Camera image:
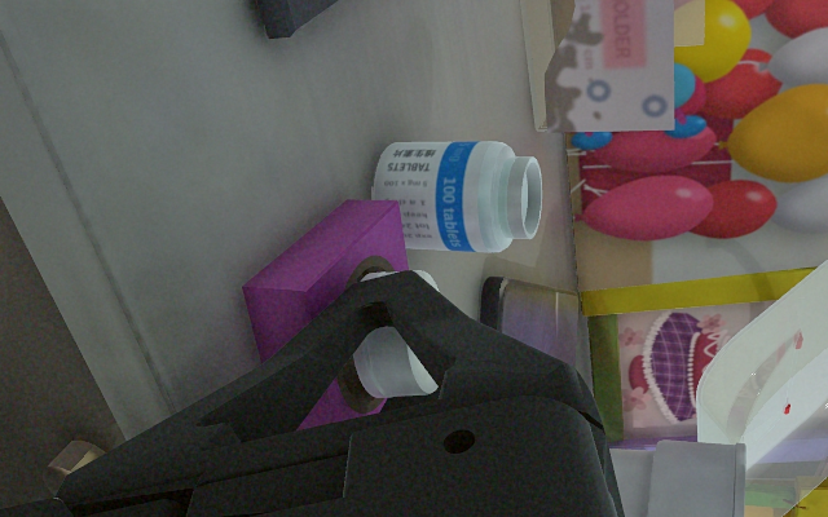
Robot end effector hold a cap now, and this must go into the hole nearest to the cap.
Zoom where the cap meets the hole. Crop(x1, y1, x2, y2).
crop(290, 230, 530, 470)
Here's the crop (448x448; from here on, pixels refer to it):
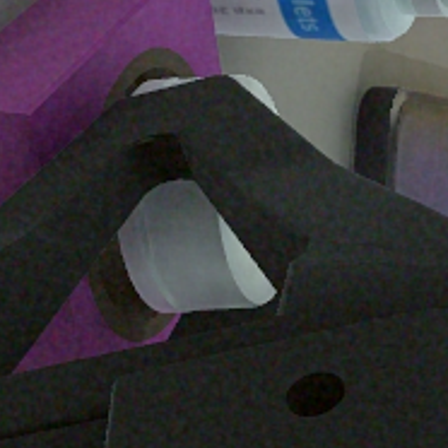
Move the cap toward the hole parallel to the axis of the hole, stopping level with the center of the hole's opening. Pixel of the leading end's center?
x=146, y=193
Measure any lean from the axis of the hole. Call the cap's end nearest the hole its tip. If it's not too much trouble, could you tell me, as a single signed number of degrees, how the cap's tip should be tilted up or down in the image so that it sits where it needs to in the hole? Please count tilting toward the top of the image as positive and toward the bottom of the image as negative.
+7.9°
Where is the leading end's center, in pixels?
x=162, y=195
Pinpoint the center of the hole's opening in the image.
x=154, y=193
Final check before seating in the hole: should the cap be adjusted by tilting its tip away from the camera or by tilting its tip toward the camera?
It should be adjusted by tilting its tip 1.9° away from the camera.
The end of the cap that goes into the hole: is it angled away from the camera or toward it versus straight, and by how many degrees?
Toward the camera, 1.9°
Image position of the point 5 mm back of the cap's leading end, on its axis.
x=201, y=192
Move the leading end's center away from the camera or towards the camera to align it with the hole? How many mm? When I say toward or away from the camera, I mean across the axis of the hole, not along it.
Away, 2.1 mm
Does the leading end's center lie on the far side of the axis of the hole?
No
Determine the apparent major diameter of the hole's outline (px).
255 px
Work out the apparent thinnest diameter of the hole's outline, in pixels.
110 px
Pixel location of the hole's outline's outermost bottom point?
x=141, y=321
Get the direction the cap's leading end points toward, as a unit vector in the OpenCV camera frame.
[-0.94, 0.09, 0.34]
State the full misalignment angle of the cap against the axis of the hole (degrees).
8.1°
